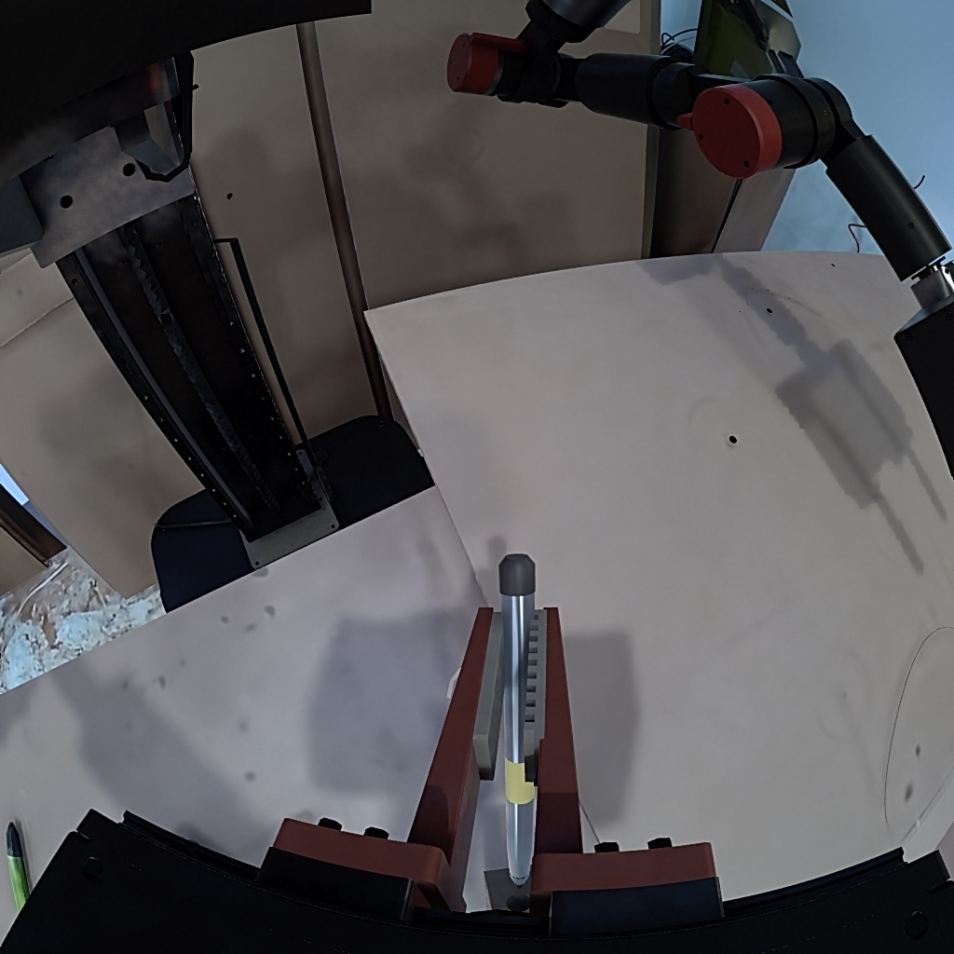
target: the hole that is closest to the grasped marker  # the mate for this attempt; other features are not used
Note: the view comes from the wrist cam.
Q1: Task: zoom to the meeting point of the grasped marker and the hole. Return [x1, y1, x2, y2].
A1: [460, 820, 560, 920]
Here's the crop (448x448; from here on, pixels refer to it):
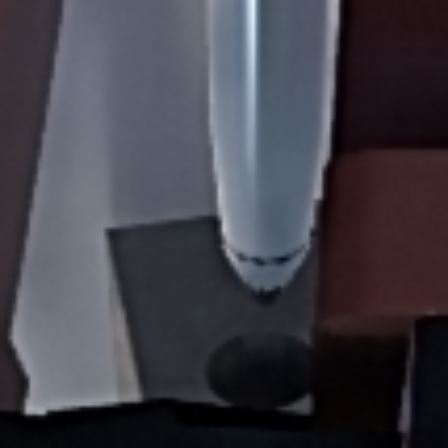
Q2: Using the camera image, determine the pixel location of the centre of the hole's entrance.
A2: (262, 370)
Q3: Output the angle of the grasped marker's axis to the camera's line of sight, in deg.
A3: 36
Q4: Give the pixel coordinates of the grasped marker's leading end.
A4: (266, 296)
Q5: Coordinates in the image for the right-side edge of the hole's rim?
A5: (322, 368)
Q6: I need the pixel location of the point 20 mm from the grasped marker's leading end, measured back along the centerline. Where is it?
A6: (267, 159)
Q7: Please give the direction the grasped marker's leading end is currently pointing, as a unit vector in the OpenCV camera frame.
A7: [0.04, 1.00, 0.08]
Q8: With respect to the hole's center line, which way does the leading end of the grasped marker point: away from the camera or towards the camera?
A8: Away
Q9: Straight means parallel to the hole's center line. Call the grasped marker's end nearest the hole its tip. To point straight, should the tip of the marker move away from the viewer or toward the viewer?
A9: toward
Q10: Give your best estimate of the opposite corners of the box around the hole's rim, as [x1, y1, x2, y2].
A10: [203, 331, 322, 411]
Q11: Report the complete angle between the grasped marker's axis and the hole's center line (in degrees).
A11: 5
